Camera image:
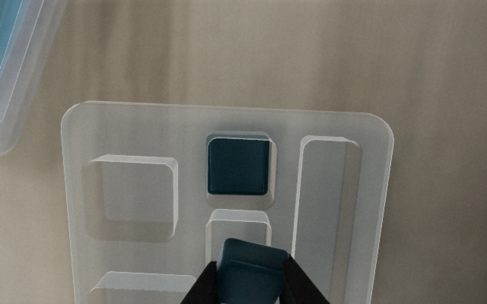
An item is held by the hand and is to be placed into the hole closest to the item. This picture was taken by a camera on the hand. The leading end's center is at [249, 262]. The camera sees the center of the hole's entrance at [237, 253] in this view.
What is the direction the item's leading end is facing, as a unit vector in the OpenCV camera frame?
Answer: [0.03, -0.53, 0.85]
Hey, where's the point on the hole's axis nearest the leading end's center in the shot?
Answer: [236, 263]
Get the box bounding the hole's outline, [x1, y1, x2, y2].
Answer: [203, 219, 273, 285]
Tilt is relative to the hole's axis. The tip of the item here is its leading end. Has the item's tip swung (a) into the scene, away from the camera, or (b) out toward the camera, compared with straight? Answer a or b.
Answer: b
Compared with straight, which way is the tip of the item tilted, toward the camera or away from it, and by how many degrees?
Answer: Toward the camera, 19°
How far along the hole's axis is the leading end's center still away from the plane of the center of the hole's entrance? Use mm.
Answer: 6.3 mm
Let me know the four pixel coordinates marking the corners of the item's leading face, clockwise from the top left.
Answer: [225, 233], [290, 247], [269, 287], [211, 275]
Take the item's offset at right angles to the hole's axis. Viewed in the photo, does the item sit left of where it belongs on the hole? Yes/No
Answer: No
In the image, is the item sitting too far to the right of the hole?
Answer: Yes
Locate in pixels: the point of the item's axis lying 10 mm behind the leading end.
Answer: [248, 289]
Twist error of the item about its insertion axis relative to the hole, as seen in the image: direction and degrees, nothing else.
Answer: clockwise 13°
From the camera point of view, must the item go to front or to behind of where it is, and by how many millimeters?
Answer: To behind, 0.7 mm
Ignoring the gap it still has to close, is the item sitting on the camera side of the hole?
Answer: Yes
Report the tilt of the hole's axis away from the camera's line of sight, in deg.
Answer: 30°
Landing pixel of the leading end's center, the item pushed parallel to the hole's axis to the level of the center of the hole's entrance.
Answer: [249, 252]
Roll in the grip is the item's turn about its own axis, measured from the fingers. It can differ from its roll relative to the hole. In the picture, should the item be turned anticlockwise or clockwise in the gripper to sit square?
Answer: anticlockwise
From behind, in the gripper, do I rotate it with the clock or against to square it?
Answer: against
